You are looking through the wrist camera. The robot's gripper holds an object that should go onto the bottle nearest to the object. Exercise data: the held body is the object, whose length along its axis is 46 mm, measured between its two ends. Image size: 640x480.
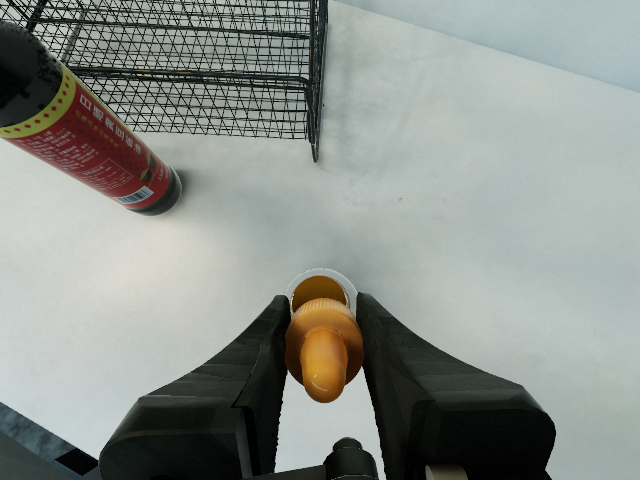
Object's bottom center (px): (323, 334)
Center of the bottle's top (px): (319, 302)
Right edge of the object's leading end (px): (359, 334)
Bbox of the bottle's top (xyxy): [292, 276, 346, 331]
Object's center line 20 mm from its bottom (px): (323, 351)
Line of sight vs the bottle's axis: 2.9 degrees
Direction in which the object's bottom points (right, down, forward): [0.01, 0.04, 1.00]
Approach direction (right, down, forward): [0.01, 0.27, 0.96]

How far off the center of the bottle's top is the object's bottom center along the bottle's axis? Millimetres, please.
Can't tell exactly when looking along the axis: probably 1 to 15 mm. A side view would settle it.
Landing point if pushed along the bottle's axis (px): (323, 333)
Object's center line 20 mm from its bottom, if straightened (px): (323, 337)

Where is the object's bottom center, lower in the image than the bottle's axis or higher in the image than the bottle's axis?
Lower

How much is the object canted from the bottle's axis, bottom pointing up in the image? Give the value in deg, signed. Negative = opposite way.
13.5

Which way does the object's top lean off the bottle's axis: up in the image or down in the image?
Down
